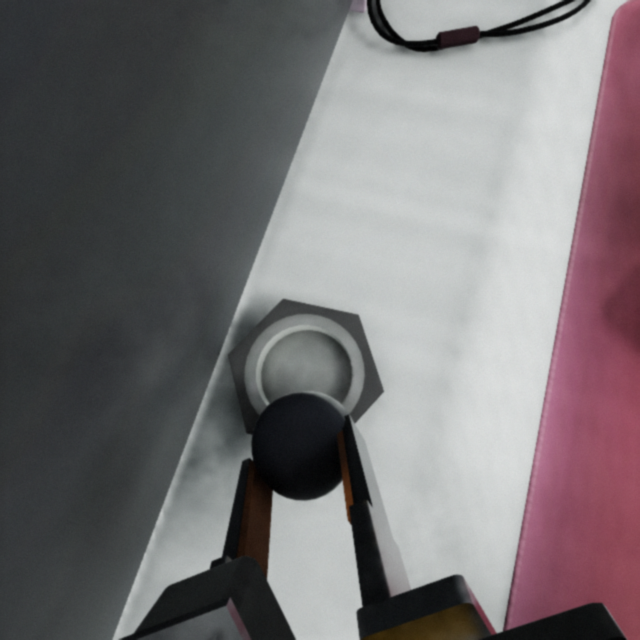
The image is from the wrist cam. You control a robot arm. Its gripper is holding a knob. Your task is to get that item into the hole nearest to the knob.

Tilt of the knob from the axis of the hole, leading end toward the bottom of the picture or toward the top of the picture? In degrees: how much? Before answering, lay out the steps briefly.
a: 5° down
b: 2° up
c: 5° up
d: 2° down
Leading end at (310, 440)
20 mm back along its center line: (297, 447)
If it were straight, that would be at (305, 442)
The difference has a component of 5.0 px toward the bottom of the picture
At about 2.57 px/mm, that's 5.0 / 2.57 = 1.9 mm
Its back end leans asin(1.9 / 20) = 5° that way, so its leading end points toward the top of the picture
Final answer: c
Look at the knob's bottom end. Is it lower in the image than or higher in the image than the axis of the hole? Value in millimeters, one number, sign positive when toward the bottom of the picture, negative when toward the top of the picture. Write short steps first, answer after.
Leading end at (310, 440), hole at (303, 372)
Gap along the axis ≈ 17.4 mm
Pushed straight in, it lands at (314, 438)
Its miss has a component of 66.2 px toward the bottom of the picture
Scale that way ≈ 2.03 px/mm
Offset = 66.2 / 2.03 = 32.6 mm
Final answer: 32.6
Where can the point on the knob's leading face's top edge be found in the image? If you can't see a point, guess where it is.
(309, 391)
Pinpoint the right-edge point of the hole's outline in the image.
(352, 372)
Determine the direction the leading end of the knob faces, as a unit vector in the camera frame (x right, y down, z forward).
[0.24, 0.13, 0.96]
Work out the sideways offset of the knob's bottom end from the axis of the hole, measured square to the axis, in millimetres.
33.0 mm
